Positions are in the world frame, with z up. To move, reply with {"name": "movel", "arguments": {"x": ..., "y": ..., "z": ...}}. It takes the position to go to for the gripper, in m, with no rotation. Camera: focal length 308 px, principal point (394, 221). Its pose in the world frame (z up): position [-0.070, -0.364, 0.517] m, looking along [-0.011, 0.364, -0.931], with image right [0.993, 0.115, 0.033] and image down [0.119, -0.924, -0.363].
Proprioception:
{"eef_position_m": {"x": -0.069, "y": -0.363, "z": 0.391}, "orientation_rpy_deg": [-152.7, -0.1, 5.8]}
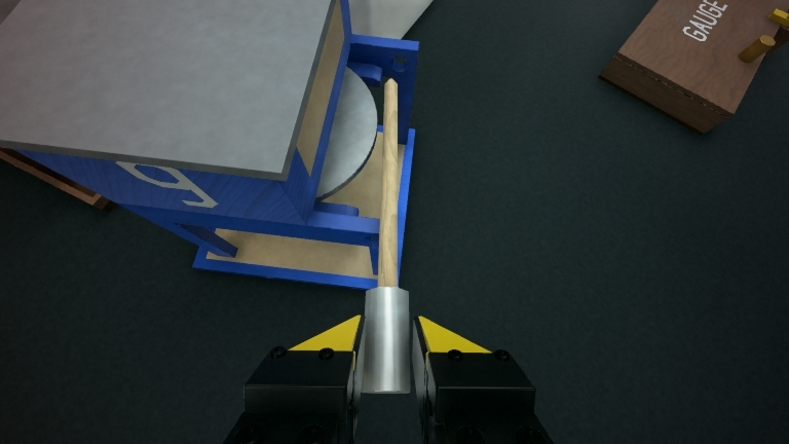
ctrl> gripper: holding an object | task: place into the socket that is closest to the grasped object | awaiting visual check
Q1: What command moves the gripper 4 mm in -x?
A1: {"name": "movel", "arguments": {"x": -0.073, "y": -0.363, "z": 0.391}}
